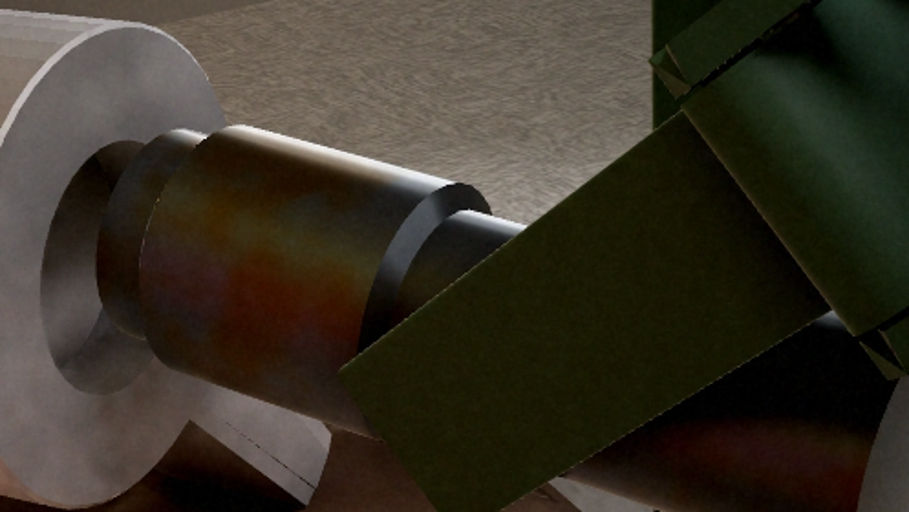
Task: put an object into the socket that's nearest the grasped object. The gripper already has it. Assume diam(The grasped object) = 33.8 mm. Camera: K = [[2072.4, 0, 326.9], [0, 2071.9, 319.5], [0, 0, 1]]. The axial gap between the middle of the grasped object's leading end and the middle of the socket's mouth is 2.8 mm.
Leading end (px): (152, 230)
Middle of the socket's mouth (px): (116, 268)
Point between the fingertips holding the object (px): (515, 360)
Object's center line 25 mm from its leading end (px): (305, 276)
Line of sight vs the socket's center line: 57°
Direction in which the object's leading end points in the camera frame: [-0.83, -0.26, 0.49]
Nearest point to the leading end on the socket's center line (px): (134, 271)
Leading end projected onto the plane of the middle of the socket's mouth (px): (135, 227)

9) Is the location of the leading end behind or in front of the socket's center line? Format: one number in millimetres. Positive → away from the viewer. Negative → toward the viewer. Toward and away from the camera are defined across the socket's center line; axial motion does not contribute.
2.9

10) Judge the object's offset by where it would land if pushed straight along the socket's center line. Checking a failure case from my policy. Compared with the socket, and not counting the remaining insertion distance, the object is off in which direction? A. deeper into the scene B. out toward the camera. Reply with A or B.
A

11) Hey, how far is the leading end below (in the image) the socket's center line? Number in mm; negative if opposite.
-5.9

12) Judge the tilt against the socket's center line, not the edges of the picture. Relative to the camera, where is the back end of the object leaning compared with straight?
Toward the camera

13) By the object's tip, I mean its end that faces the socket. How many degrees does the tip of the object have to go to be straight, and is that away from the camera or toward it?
3°, toward the camera

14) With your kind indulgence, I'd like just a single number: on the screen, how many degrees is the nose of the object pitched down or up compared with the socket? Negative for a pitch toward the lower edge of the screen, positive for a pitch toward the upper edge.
+7°

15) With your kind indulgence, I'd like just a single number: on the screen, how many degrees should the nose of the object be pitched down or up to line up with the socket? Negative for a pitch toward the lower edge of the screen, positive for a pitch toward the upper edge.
-7°
